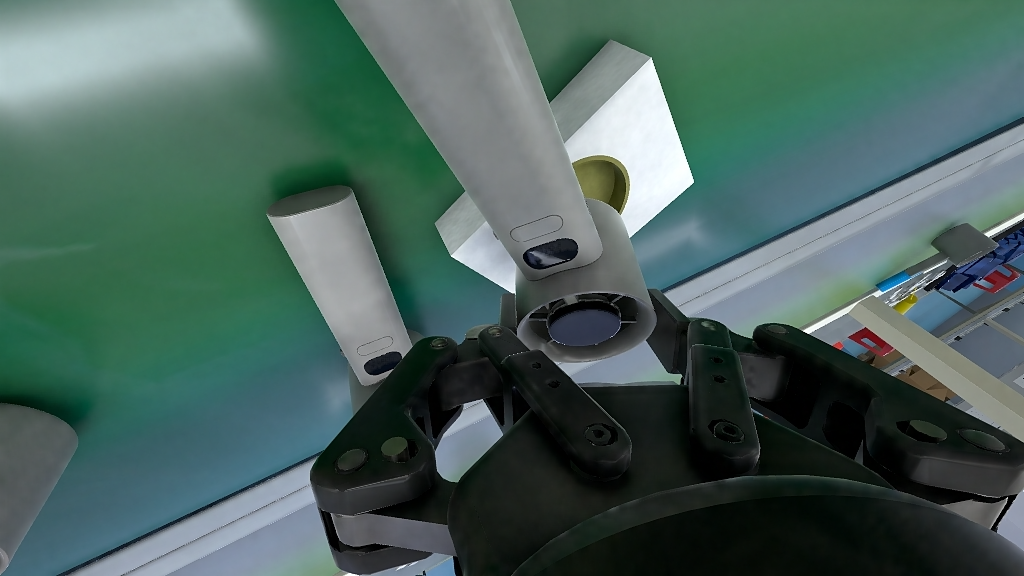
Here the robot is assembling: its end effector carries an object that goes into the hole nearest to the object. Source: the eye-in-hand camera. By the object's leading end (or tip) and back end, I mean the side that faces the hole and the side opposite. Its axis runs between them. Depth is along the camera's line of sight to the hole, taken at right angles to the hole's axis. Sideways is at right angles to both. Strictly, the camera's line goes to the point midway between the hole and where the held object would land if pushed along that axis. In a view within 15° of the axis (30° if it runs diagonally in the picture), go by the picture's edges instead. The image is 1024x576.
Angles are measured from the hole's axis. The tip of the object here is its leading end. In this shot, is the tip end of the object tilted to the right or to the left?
It's tilted to the right.
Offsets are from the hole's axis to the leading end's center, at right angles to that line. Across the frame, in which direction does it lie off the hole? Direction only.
left
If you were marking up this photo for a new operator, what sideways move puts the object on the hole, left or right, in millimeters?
Right, 14 mm
